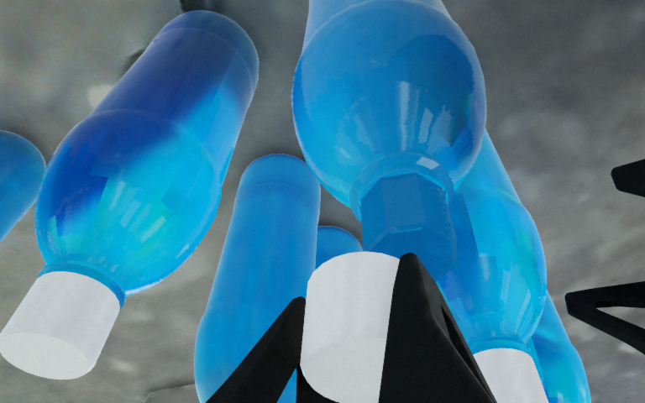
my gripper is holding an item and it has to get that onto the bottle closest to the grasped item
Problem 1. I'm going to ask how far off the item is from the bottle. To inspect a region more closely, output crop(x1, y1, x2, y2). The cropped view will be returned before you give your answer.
crop(210, 123, 490, 403)
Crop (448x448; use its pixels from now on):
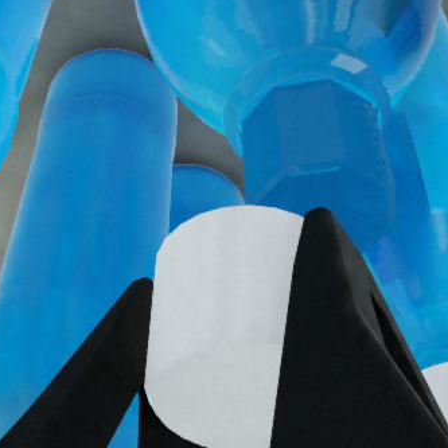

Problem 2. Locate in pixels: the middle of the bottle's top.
(321, 215)

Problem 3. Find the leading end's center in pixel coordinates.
(246, 271)

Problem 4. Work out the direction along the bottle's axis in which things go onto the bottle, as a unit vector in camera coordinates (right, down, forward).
[0.03, -0.64, 0.77]

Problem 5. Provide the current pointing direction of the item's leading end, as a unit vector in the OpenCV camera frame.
[0.04, -0.62, 0.79]

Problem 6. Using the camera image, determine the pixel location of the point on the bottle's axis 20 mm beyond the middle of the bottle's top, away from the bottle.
(338, 318)

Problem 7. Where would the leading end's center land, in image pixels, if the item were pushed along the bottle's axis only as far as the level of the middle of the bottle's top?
(245, 251)

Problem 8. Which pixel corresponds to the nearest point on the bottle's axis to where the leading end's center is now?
(325, 235)

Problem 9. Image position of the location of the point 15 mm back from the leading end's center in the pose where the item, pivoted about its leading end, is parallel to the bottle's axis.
(250, 349)

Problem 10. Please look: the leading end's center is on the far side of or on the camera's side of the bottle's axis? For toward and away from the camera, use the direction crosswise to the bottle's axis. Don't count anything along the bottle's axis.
Far side

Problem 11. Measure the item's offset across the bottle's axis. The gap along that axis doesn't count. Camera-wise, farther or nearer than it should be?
Farther

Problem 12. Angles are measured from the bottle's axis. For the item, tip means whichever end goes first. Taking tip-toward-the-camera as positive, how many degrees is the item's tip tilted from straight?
-2 degrees

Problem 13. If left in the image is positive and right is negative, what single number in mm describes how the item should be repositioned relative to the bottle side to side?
-13.2 mm

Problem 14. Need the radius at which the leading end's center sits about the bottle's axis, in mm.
15.1
